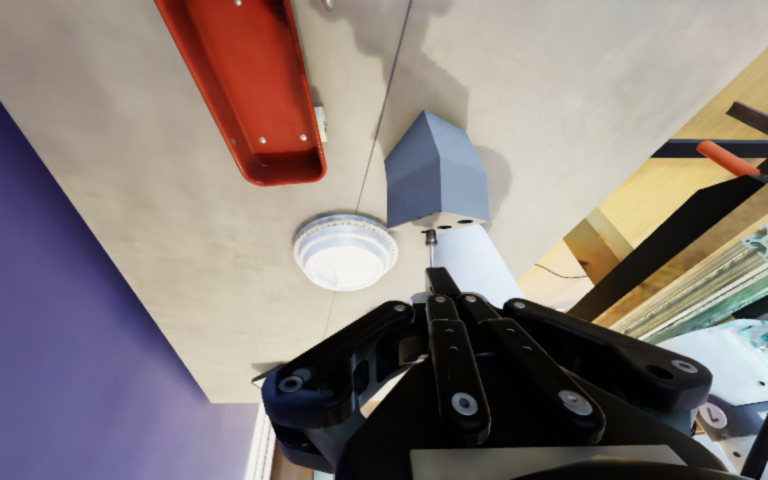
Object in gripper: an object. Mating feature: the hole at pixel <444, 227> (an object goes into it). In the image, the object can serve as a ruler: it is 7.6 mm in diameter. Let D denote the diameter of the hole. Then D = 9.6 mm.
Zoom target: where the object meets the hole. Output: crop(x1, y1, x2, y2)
crop(370, 200, 470, 300)
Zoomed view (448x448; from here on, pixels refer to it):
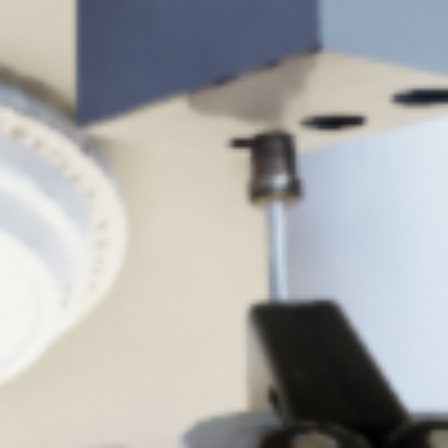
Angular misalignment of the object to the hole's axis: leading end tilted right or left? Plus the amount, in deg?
Left, 2°
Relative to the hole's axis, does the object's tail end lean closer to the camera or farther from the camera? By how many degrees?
Closer, 9°
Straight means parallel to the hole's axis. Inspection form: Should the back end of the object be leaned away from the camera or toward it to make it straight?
The back end should be leaned 9° away from the camera.
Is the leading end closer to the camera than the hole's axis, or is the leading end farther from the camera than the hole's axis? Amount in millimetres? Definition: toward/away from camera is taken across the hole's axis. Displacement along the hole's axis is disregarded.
Can't tell exactly from this view: probably between 9 mm closer and 4 mm farther. I'd look again from closer, or from another side.
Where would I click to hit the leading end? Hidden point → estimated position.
(272, 139)
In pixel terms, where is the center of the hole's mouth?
(333, 122)
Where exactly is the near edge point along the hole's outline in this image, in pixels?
(334, 114)
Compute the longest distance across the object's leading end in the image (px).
46 px
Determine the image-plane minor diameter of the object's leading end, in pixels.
17 px
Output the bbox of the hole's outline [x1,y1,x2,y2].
[299, 114, 367, 129]
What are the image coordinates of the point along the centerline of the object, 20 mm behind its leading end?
(280, 276)
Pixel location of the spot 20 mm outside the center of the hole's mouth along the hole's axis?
(338, 261)
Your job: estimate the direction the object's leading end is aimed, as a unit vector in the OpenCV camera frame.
[0.00, -0.94, 0.34]
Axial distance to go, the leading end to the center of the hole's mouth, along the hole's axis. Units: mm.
3 mm
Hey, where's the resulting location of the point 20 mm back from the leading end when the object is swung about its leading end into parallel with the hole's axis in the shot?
(275, 281)
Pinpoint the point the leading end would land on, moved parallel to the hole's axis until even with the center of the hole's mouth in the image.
(271, 118)
